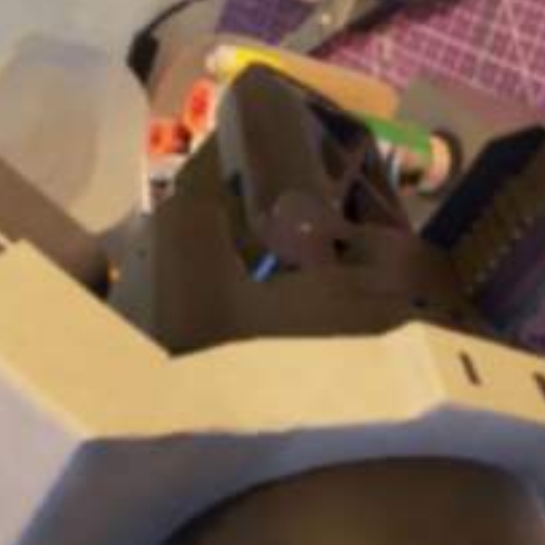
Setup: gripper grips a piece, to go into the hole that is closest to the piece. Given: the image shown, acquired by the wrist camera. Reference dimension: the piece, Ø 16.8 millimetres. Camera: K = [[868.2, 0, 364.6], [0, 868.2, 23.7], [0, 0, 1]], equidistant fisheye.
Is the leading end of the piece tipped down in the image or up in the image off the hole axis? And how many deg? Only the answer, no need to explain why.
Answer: 1° up
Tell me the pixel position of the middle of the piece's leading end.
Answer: [431, 164]
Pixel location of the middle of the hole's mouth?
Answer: [437, 165]
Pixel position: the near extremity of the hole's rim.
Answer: [462, 171]
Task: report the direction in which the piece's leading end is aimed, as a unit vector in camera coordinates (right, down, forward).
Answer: [0.78, 0.25, 0.57]
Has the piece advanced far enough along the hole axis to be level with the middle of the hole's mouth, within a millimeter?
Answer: yes
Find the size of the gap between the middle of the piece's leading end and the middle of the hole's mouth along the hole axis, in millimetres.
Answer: 0
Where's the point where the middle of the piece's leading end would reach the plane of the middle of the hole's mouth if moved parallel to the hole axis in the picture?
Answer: [432, 164]
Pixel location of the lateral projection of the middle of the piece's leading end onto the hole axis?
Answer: [435, 165]
